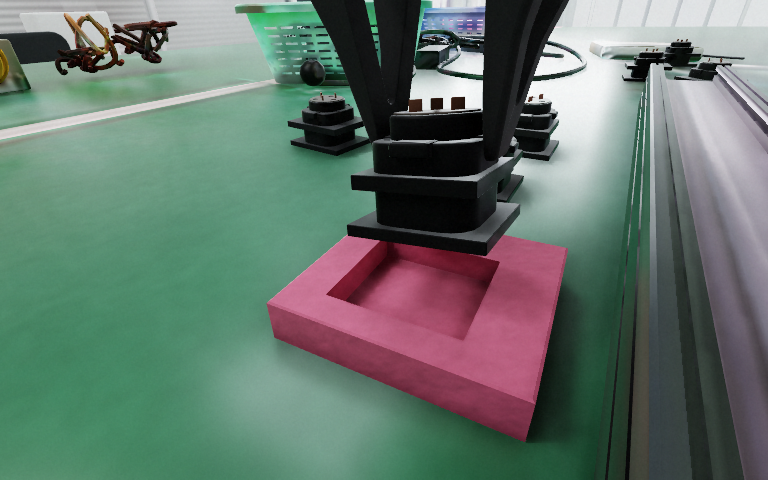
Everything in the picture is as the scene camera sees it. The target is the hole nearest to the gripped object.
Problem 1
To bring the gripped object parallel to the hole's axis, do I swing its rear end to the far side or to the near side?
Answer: near side
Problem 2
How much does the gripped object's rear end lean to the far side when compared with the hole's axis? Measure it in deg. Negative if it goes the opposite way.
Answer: 10.6
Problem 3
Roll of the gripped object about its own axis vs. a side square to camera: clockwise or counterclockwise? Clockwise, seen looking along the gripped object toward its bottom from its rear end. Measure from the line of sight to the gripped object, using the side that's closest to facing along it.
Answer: clockwise
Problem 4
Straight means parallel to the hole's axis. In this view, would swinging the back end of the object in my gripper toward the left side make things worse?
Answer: Yes
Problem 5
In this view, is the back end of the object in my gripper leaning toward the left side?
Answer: Yes
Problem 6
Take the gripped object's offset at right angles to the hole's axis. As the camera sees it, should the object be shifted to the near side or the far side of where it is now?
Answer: the near side
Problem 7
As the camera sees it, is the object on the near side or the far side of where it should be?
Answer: the far side
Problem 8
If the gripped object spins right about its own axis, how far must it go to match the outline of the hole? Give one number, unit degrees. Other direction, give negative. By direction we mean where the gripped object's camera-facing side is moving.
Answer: 2.0
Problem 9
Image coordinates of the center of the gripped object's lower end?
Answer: (437, 224)
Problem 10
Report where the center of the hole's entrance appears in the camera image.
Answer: (417, 277)
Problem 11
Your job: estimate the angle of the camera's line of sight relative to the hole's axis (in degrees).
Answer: 53.6 deg
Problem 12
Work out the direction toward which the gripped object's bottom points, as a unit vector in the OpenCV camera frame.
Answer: [0.05, 0.94, 0.34]
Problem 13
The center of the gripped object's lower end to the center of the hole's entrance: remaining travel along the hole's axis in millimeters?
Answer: 17.4 mm
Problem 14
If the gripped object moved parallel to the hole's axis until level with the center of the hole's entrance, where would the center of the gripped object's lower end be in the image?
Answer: (435, 268)
